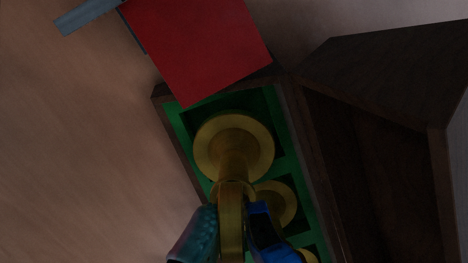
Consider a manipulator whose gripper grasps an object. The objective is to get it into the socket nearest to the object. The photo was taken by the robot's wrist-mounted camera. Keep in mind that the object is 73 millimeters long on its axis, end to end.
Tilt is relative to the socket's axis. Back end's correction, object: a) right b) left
a

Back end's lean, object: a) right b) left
b

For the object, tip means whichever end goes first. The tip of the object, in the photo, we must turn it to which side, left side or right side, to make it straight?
left

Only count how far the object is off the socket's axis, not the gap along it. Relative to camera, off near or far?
Far

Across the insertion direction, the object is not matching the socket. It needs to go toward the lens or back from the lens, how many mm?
Toward the lens, 2.5 mm.

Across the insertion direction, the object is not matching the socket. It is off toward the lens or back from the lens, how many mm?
Back from the lens, 2.5 mm.

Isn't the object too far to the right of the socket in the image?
No

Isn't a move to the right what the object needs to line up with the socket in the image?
Yes
